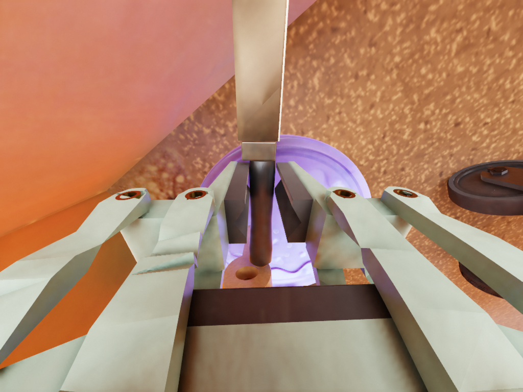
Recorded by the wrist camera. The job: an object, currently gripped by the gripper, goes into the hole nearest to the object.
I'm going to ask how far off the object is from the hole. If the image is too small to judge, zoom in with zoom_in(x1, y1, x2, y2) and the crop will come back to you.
zoom_in(200, 190, 310, 300)
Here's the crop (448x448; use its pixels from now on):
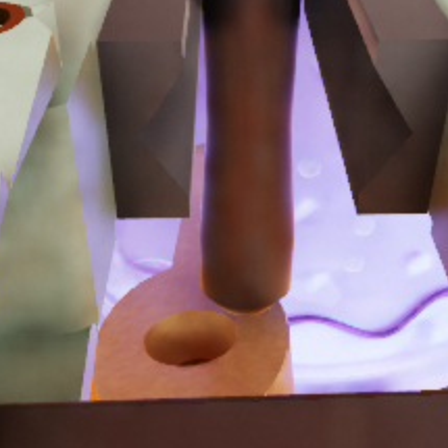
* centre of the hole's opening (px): [190, 336]
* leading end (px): [245, 304]
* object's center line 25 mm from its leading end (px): [247, 218]
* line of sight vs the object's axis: 38°
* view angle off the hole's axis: 40°
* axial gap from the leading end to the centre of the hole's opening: 2.6 mm
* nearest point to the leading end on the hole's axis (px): [189, 328]
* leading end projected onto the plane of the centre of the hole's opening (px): [246, 312]
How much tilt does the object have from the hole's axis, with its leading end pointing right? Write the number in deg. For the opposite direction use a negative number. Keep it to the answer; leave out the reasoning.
-5
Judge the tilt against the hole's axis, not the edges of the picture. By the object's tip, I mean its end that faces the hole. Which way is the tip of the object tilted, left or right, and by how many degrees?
Left, 5 degrees
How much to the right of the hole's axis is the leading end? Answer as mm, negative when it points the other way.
+12.5
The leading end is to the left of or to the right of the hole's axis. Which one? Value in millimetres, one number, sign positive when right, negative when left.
+12.5
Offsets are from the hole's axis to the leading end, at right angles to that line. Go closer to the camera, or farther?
Closer.
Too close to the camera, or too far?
Too far.
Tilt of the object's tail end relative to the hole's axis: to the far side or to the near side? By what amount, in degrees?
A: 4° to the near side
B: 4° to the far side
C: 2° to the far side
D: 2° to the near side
A
